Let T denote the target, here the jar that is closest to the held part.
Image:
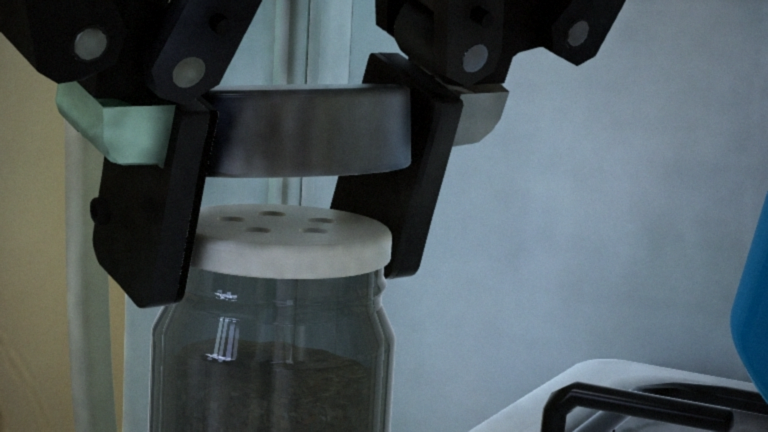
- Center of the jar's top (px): [279, 222]
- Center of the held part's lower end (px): [284, 168]
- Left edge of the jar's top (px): [165, 217]
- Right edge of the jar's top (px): [392, 227]
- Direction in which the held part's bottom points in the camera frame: [0.02, 0.99, 0.11]
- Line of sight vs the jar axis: 78.9°
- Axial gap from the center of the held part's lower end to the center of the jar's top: 9.5 mm
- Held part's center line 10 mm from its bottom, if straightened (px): [287, 110]
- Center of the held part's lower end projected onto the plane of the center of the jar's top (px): [282, 222]
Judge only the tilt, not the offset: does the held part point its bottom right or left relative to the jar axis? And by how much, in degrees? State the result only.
Right, 3.6°
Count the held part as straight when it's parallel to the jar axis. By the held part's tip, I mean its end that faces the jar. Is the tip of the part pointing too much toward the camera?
Yes
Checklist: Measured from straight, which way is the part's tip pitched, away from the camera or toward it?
The tip is pitched 4.9° toward the camera.
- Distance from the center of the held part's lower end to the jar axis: 0.5 mm
